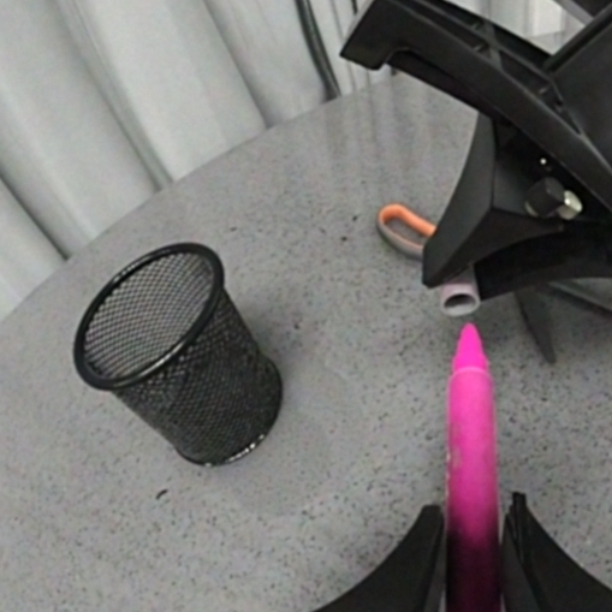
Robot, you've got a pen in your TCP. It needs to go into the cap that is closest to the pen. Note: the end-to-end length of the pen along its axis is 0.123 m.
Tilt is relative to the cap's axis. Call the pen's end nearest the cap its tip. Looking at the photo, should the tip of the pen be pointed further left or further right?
It should be pointed further left.
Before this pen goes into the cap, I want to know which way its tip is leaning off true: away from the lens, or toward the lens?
Away from the lens
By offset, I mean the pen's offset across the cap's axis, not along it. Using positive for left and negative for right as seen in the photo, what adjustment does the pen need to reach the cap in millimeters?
+2 mm
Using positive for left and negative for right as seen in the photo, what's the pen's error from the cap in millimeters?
-2 mm
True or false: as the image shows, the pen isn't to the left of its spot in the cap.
True
